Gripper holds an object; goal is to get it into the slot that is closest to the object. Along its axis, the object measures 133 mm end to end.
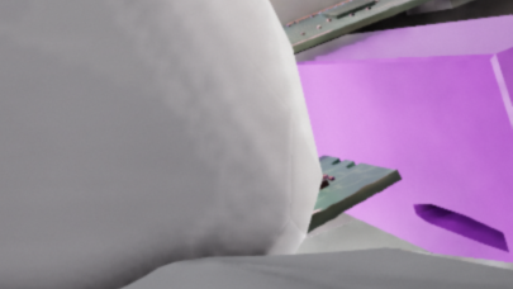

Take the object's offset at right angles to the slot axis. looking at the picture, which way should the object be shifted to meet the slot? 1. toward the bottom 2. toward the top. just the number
1
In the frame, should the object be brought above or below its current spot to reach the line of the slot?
Below
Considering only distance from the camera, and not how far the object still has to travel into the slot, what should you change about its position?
Move it farther from the camera
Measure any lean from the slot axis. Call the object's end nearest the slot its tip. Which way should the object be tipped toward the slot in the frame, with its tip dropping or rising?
dropping
